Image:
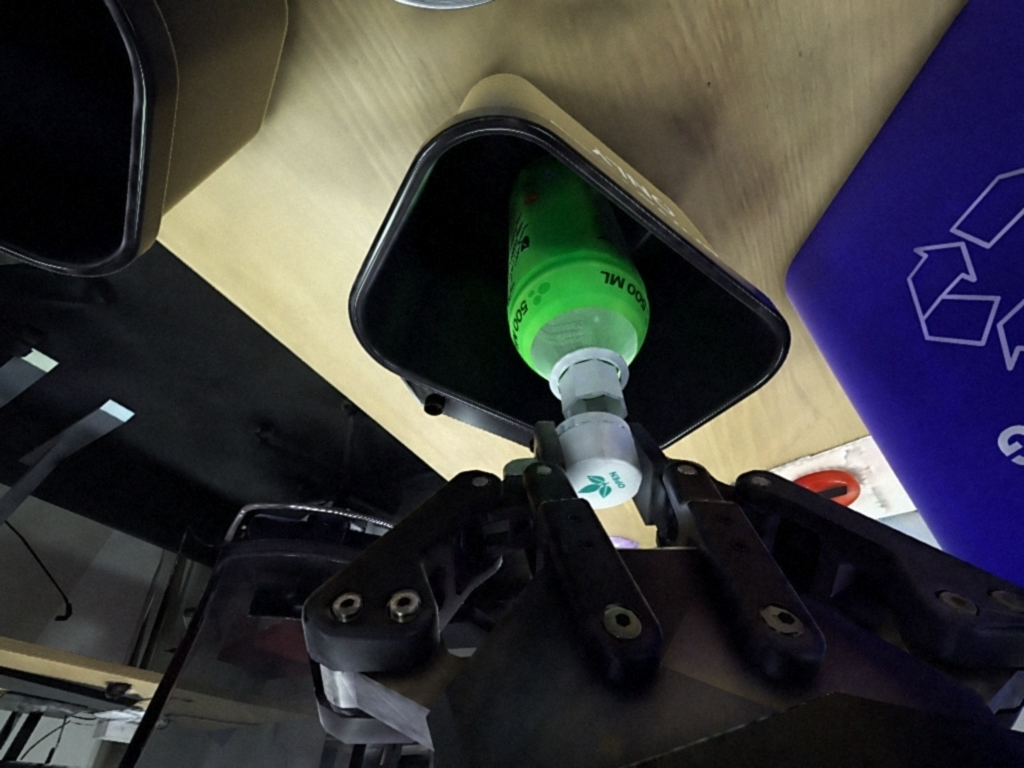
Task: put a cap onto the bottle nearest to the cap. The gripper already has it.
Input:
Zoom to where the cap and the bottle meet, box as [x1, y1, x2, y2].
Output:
[470, 340, 650, 520]
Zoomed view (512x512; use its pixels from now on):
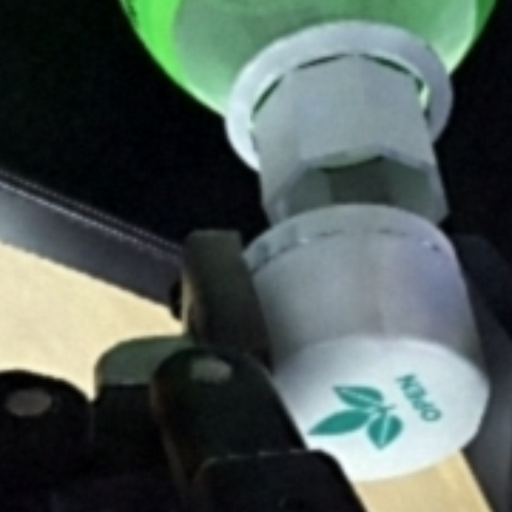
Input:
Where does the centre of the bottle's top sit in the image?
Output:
[356, 209]
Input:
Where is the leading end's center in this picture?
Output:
[341, 281]
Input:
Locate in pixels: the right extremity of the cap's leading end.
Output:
[457, 263]
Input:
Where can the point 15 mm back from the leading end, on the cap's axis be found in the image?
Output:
[359, 375]
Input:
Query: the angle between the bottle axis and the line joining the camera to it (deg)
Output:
49
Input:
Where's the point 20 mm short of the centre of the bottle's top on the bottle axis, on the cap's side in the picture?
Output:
[378, 333]
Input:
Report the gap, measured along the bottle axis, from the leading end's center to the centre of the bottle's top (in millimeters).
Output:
7.7
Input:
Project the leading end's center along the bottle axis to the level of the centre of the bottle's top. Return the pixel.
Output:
[334, 236]
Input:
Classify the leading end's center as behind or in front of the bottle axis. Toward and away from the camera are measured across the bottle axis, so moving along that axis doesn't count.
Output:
behind
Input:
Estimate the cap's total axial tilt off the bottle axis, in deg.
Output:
2
